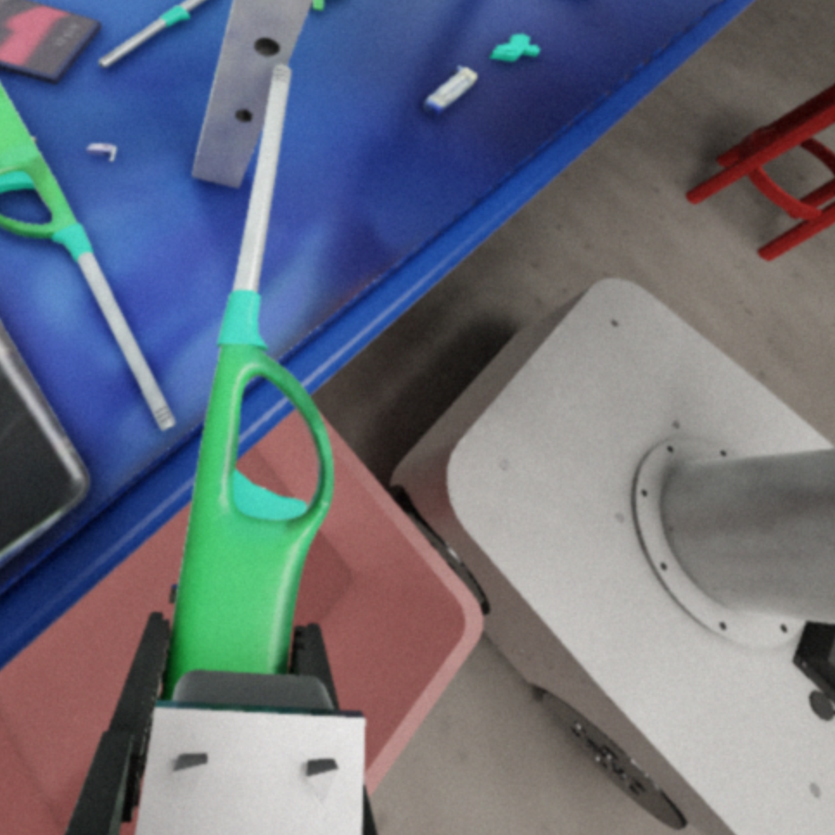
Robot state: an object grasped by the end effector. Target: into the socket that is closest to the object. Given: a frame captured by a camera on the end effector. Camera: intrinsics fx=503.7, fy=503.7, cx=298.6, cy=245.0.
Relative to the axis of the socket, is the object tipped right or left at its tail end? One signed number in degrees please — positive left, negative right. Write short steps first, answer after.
Leading end at (283, 68)
50 mm back along its center line: (271, 161)
If it were straight, that would be at (272, 154)
The difference has a component of 0.8 px left
At about 2.46 px/mm, that's 0.8 / 2.46 = 0.3 mm
Its tail end leans asin(0.3 / 50) = 0° that way
Answer: 0

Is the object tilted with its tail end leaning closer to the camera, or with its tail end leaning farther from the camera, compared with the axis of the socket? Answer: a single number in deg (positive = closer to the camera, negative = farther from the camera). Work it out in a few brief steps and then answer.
Leading end at (283, 68)
50 mm back along its center line: (271, 161)
If it were straight, that would be at (272, 154)
The difference has a component of 7.1 px farther from the camera
At about 1.57 px/mm, that's 7.1 / 1.57 = 4.5 mm
Its tail end leans asin(4.5 / 50) = 5° that way, so its leading end points closer to the camera
Answer: -5

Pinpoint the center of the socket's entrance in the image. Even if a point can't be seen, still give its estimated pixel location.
(267, 47)

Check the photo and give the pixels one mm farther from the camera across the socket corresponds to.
1.8

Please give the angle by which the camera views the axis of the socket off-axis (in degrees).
39

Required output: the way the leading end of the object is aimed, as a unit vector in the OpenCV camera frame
[0.09, -0.91, 0.42]

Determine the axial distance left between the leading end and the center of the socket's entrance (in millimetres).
13.4

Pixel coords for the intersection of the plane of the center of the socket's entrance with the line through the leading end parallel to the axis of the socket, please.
(285, 49)

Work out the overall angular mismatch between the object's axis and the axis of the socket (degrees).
5
